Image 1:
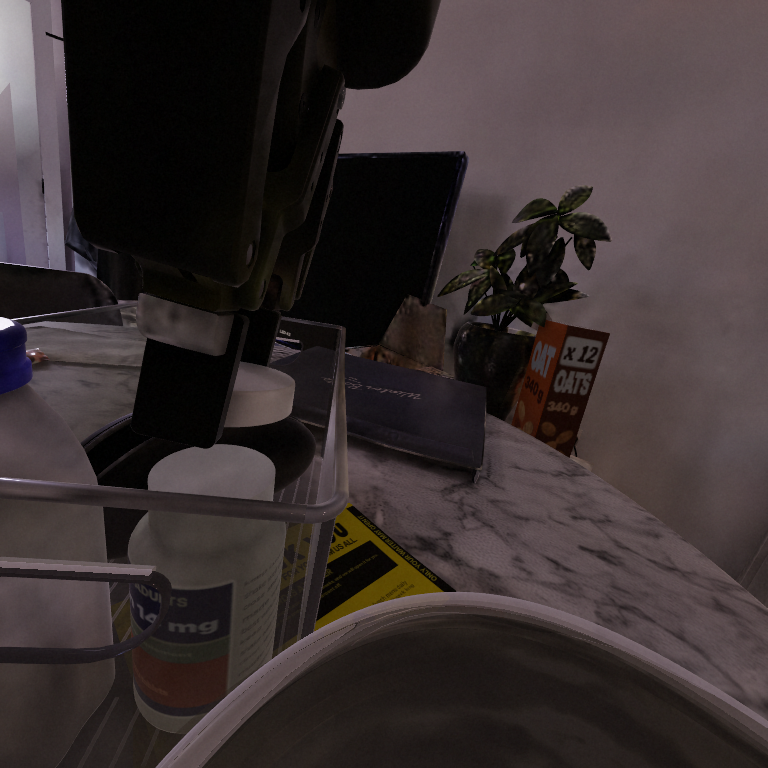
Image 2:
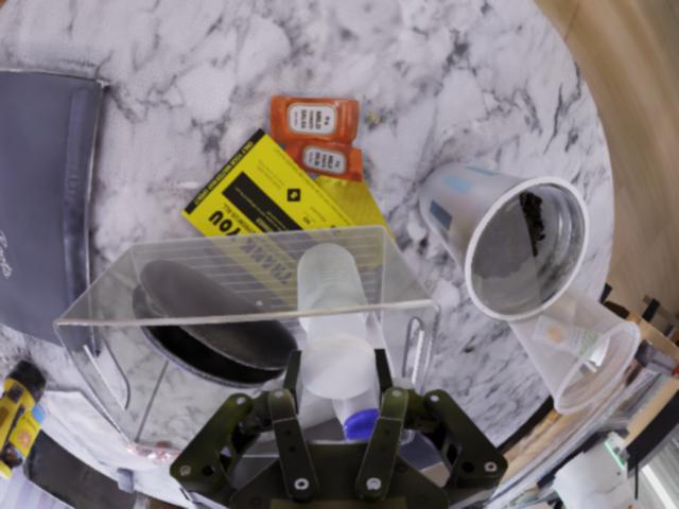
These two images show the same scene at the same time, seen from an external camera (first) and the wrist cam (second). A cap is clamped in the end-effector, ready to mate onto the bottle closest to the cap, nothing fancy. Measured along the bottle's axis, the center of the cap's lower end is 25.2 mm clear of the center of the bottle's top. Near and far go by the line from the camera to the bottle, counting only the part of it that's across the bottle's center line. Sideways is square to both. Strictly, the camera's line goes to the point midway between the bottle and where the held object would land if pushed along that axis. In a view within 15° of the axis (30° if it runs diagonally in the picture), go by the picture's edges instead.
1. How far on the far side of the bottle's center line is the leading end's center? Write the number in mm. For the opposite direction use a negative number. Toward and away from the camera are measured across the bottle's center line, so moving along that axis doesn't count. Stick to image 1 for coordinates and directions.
1.9
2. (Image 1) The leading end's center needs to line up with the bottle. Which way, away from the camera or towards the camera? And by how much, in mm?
Towards, 1.9 mm
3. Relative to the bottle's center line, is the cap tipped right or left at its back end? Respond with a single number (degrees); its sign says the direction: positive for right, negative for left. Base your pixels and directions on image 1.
2
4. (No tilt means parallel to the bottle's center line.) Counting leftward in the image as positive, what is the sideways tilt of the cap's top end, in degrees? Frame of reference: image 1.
-2°
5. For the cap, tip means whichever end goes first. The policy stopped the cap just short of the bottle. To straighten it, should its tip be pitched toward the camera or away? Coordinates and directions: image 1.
Its tip should be pitched away from the camera.
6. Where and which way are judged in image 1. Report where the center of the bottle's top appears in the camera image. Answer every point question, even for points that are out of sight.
[216, 470]
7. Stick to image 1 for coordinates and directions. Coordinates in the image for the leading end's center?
[221, 403]
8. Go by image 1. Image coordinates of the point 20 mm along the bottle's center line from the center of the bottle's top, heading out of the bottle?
[219, 419]
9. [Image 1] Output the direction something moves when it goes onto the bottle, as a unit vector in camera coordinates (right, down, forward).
[-0.19, 0.94, 0.28]
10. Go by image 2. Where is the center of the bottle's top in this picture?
[336, 335]
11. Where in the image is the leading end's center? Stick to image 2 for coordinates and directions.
[338, 362]
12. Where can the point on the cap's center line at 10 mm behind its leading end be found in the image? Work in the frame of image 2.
[338, 373]
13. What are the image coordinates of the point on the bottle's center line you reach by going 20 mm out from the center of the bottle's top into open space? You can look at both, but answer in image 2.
[340, 355]
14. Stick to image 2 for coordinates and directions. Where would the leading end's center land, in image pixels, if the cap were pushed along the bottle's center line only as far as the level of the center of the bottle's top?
[334, 336]
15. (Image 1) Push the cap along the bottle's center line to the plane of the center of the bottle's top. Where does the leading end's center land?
[217, 467]
